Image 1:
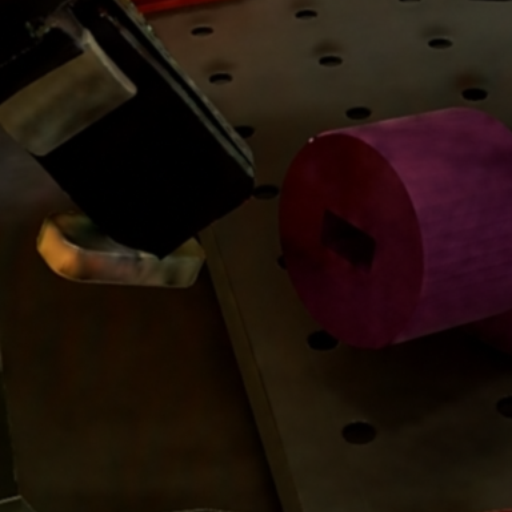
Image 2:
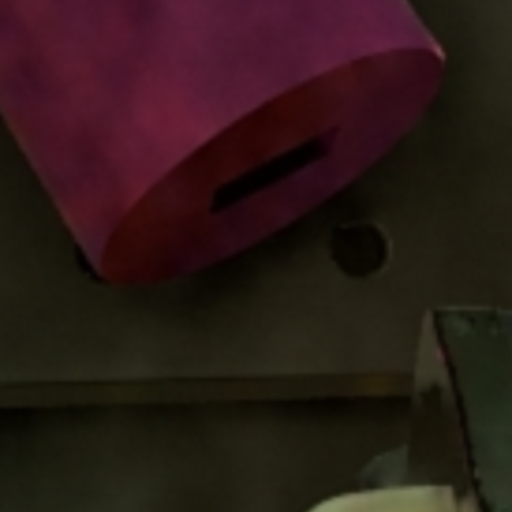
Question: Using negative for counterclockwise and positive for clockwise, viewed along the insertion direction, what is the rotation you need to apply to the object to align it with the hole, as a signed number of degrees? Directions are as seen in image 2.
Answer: -8.4°
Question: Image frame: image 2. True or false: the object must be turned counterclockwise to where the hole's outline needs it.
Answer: True
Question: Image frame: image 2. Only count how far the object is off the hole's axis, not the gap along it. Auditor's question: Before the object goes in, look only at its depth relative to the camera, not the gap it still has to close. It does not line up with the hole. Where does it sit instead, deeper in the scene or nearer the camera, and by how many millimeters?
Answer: Nearer the camera, 2.3 mm
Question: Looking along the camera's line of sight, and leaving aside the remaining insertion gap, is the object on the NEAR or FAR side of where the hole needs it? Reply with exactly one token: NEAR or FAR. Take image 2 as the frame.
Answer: NEAR
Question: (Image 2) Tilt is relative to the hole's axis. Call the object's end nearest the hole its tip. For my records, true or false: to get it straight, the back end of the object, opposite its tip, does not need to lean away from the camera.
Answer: False
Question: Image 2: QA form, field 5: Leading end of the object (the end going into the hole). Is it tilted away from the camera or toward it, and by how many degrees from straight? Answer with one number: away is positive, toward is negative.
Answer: 14.2°
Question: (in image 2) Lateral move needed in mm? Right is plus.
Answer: 4.7 mm
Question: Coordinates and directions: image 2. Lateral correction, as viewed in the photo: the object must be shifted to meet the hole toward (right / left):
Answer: Right
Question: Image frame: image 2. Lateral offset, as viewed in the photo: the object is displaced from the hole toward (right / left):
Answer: Left
